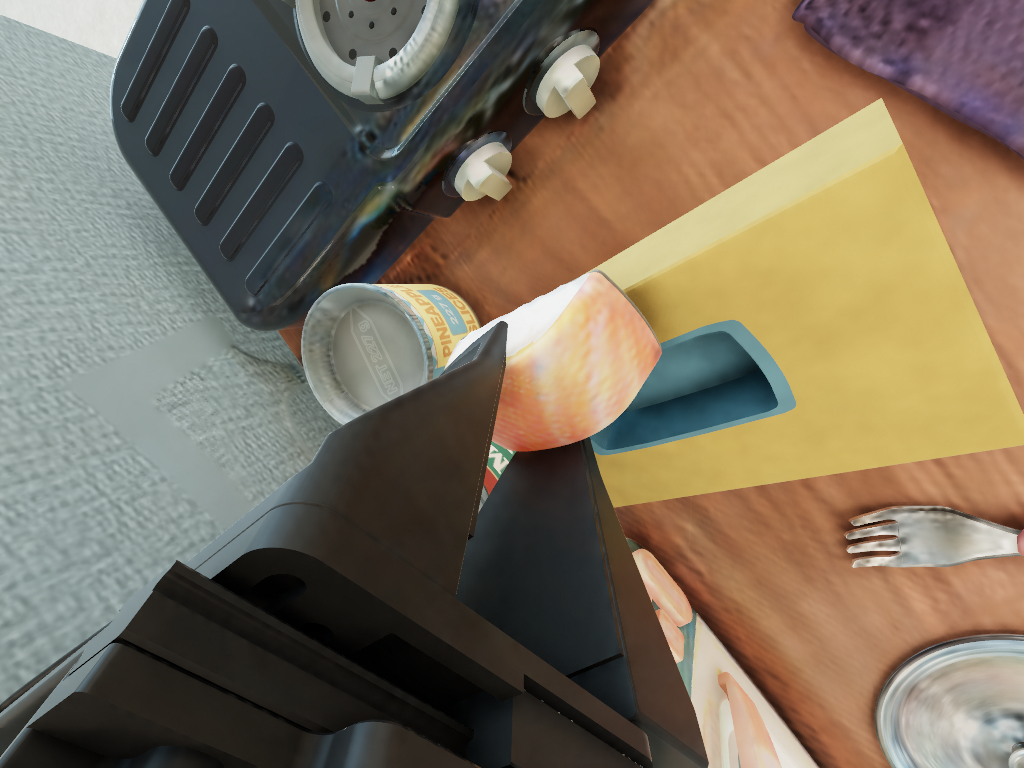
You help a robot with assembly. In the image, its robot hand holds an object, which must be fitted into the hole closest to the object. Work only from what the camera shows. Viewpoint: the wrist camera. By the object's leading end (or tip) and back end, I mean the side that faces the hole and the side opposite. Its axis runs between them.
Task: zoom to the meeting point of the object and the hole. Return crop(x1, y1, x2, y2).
crop(280, 20, 880, 620)
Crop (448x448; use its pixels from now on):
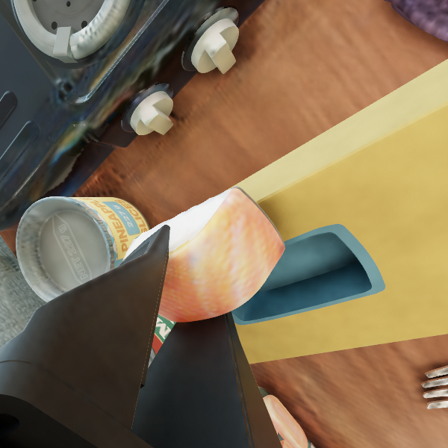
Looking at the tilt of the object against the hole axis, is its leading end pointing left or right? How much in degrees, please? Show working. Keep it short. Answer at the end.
Leading end at (202, 240)
20 mm back along its center line: (180, 280)
If it were straight, that would be at (184, 279)
The difference has a component of 3.2 px left
At about 2.98 px/mm, that's 3.2 / 2.98 = 1.1 mm
Its back end leans asin(1.1 / 20) = 3° that way, so its leading end points right
So: right, 3 degrees
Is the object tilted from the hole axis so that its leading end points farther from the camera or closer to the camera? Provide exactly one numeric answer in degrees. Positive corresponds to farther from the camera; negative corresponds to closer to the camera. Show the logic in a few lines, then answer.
If it were straight, the object would be seen about 44° from end-on
It's seen about 49° from end-on
Its back end leans 49 - 44 = 5° farther from the camera, so its leading end points closer to the camera
So: -5
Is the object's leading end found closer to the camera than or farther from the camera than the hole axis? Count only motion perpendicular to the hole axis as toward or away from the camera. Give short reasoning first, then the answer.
Leading end at (202, 240), hole at (279, 284)
Gap along the axis ≈ 5.3 mm
Pushed straight in, it lands at (206, 232)
Its miss has a component of 27.2 px closer to the camera
Scale that way ≈ 1.89 px/mm
Offset = 27.2 / 1.89 = 14.4 mm
So: closer
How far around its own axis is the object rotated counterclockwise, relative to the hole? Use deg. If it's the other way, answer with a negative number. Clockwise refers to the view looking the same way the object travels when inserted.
-1
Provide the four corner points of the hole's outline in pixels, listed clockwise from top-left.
(199, 280), (334, 226), (379, 289), (241, 324)
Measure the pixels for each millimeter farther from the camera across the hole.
1.8
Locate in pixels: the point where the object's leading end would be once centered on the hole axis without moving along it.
(277, 294)
